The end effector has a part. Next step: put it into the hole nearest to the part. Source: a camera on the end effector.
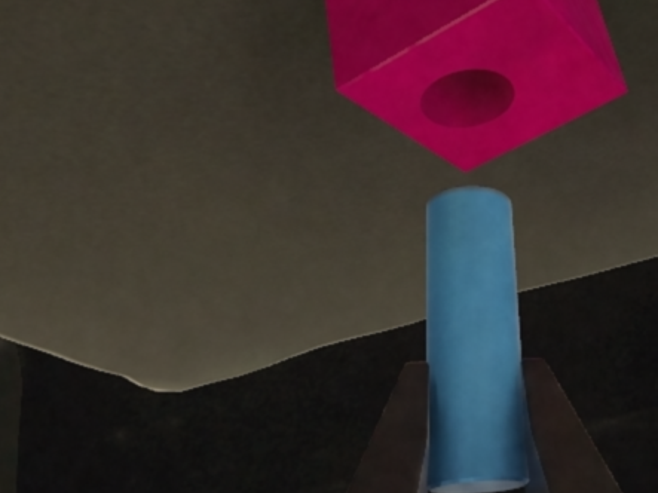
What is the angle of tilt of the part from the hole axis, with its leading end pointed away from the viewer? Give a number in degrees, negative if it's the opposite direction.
-1
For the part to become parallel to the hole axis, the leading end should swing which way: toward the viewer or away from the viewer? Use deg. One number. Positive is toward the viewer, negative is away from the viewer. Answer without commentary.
-1
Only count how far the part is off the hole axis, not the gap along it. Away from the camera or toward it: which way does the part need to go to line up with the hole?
away
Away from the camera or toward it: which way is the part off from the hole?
toward
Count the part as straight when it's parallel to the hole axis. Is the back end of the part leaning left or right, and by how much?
Left, 8°
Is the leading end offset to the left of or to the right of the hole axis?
Left
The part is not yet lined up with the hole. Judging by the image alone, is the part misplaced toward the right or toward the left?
Toward the left
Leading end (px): [469, 203]
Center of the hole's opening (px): [468, 100]
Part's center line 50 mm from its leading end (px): [479, 482]
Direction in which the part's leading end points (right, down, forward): [-0.07, -0.88, 0.47]
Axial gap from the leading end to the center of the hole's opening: 28.9 mm
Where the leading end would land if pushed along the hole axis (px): [445, 82]
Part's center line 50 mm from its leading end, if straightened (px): [523, 474]
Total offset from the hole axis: 8.6 mm
